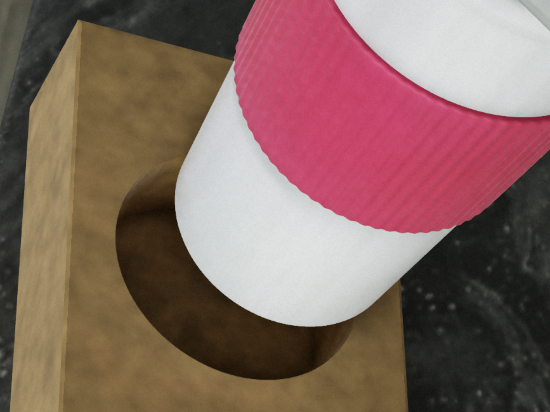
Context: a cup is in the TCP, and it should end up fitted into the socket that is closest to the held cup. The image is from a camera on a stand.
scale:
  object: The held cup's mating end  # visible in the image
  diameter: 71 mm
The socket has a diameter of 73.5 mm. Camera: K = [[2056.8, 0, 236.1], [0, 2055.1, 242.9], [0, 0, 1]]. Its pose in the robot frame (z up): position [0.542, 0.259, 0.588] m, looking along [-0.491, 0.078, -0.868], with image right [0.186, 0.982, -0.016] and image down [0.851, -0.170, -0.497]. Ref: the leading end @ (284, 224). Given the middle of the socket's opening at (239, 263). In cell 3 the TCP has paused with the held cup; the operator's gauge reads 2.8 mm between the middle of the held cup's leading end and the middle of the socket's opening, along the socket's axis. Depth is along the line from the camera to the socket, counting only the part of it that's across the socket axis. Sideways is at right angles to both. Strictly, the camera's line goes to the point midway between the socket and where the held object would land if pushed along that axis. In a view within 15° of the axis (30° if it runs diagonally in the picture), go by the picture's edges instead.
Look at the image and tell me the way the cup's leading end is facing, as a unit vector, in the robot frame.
[-0.04, -0.37, -0.93]
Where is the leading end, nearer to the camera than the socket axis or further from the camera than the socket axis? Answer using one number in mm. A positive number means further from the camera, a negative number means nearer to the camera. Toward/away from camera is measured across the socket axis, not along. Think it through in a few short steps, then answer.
Leading end at (284, 224), socket at (239, 263)
Gap along the axis ≈ 2.8 mm
Pushed straight in, it lands at (280, 229)
Its miss has a component of 51.9 px further from the camera
Scale that way ≈ 2.67 px/mm
Offset = 51.9 / 2.67 = 19.4 mm
Final answer: 19.4
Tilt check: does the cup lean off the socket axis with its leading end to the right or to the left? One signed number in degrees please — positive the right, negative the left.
1
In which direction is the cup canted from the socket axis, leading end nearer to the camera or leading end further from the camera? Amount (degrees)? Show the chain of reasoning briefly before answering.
If it were straight, the cup would be seen about 42° from end-on
It's seen about 39° from end-on
Its rear end leans 42 - 39 = 3° nearer to the camera, so its leading end points further from the camera
Final answer: further, 3 degrees
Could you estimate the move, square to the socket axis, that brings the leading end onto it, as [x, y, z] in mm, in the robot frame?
[12.1, -14.1, 6.4]
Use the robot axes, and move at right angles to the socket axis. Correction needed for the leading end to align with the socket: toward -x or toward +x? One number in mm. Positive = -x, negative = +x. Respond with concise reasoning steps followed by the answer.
Move to the right ≈ -3.4 mm, along [0.67, 0.68, -0.31]
Move further from the camera ≈ -19.4 mm, along [-0.74, 0.61, -0.28]
x: -3.4 × 0.67 + -19.4 × -0.74 = 12.1 mm
Final answer: -12.1
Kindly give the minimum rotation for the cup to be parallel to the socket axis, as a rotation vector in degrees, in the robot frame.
[-3, -2, 1]
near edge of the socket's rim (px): (175, 346)
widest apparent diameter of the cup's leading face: 236 px
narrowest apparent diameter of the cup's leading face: 184 px
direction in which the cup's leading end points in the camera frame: [-0.35, 0.49, 0.79]
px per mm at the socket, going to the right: 3.6
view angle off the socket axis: 40 degrees
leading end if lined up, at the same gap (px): (243, 258)
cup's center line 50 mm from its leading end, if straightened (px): (361, 124)
